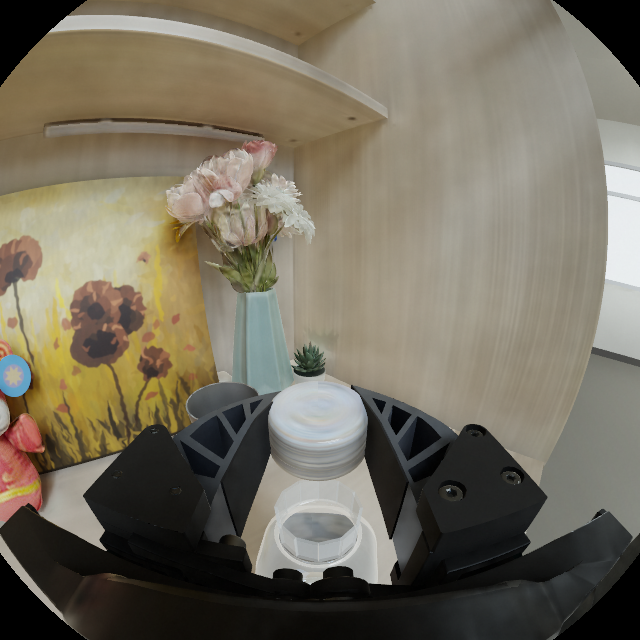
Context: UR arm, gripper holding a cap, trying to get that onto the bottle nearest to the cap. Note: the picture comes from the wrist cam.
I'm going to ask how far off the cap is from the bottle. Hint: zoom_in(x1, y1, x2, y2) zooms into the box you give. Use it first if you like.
zoom_in(200, 420, 410, 630)
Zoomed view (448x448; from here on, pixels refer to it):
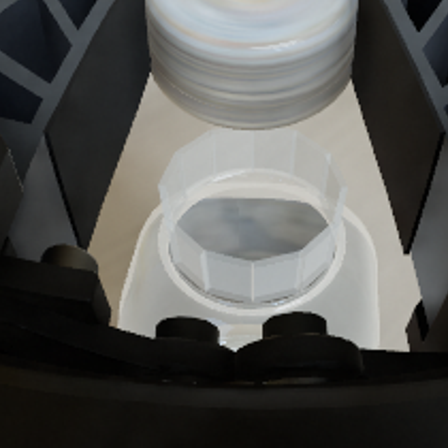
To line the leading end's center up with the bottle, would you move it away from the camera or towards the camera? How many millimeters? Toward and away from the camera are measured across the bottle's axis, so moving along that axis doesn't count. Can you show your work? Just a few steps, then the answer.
Leading end at (252, 50), bottle at (252, 189)
Gap along the axis ≈ 17.1 mm
Pushed straight on, it lands at (252, 107)
Its miss has a component of 82.3 px away from the camera
Scale that way ≈ 3.67 px/mm
Offset = 82.3 / 3.67 = 22.4 mm
=> towards, 22.4 mm
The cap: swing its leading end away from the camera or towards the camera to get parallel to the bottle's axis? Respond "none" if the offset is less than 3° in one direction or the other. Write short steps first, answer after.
Leading end at (252, 50)
10 mm back along its center line: (252, 15)
If it were straight, that would be at (252, 12)
The difference has a component of 2.6 px towards the camera
At about 3.22 px/mm, that's 2.6 / 3.22 = 0.8 mm
Its back end leans asin(0.8 / 10) = 5° that way, so its leading end points away from the camera
=> towards
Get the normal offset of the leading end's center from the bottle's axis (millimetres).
22.4 mm
